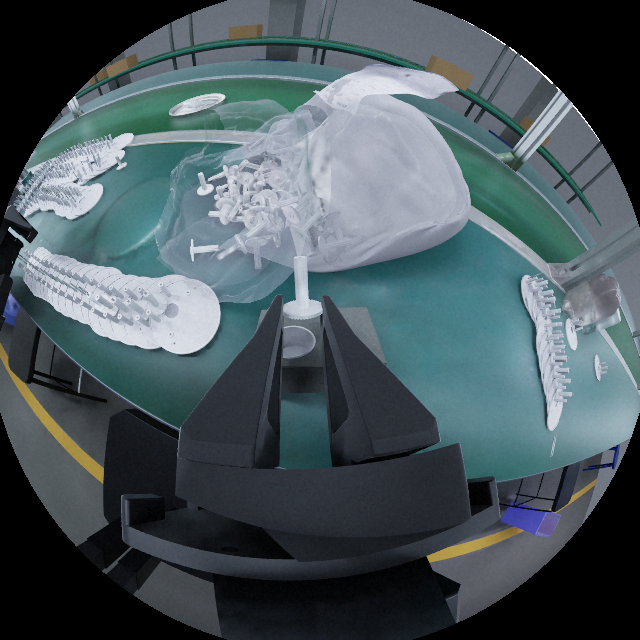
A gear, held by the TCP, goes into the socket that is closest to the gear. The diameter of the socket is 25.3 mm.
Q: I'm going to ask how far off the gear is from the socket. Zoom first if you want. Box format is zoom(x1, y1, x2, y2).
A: zoom(210, 230, 380, 400)
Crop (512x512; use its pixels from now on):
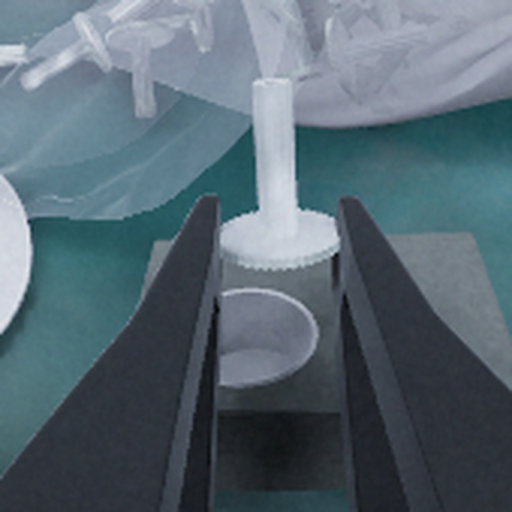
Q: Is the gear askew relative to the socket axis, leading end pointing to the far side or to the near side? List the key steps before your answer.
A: If it were straight, the gear would be seen about 54° from end-on
It's seen about 65° from end-on
Its back end leans 65 - 54 = 11° to the far side, so its leading end points to the near side
=> Near side
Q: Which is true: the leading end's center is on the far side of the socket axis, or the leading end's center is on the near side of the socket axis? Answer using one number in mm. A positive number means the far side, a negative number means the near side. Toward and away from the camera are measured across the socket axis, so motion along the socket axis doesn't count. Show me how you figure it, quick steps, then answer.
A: Leading end at [279, 248], socket at [245, 334]
Gap along the axis ≈ 23.8 mm
Pushed straight in, it lands at [284, 353]
Its miss has a component of 22.0 px to the near side
Scale that way ≈ 3.67 px/mm
Offset = 22.0 / 3.67 = 6.0 mm
=> -6.0
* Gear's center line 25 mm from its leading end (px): [272, 97]
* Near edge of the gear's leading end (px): [283, 277]
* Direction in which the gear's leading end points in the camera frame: [0.02, 0.89, 0.45]
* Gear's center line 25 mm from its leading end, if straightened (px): [274, 107]
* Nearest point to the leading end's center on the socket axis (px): [236, 230]
